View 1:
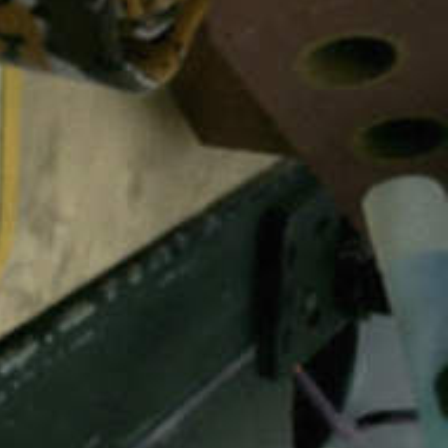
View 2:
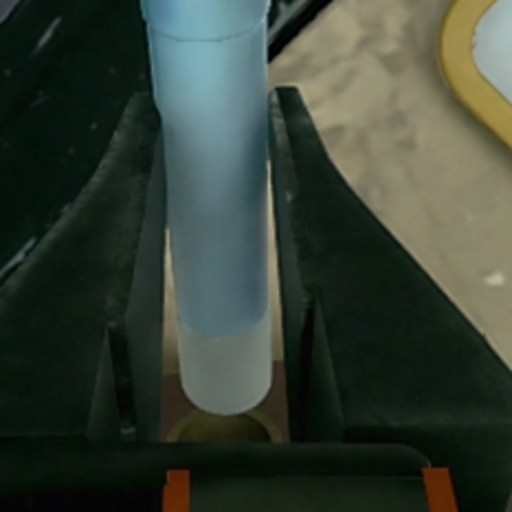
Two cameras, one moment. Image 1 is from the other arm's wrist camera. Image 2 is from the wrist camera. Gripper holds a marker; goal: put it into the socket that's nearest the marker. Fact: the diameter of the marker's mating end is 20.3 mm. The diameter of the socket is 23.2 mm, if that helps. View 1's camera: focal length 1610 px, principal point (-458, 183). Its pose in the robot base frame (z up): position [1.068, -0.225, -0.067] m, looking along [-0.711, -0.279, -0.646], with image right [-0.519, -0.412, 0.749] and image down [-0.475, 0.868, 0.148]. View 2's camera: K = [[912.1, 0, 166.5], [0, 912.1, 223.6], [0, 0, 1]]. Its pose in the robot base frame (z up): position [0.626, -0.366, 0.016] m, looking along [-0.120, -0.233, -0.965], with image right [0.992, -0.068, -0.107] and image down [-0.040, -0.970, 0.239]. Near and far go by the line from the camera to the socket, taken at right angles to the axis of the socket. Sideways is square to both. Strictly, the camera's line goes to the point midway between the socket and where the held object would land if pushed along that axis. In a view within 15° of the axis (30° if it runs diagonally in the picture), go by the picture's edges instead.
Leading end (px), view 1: (401, 193)
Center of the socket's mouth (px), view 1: (402, 139)
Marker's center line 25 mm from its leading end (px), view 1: (422, 268)
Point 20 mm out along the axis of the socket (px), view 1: (412, 198)
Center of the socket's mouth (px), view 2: (223, 446)
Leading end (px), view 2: (226, 383)
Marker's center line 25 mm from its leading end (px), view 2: (222, 304)
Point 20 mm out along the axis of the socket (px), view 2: (217, 386)
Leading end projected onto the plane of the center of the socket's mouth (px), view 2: (231, 438)
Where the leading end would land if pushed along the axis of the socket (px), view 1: (392, 137)

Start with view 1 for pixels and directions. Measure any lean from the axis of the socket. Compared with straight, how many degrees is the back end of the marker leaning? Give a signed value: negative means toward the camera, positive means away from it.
-2°

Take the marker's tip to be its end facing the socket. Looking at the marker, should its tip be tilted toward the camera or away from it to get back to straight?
toward

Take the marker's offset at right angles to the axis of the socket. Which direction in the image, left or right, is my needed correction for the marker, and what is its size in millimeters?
Right, 2.5 mm

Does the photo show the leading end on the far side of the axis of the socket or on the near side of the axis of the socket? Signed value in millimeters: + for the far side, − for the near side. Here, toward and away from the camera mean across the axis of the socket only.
-1.8
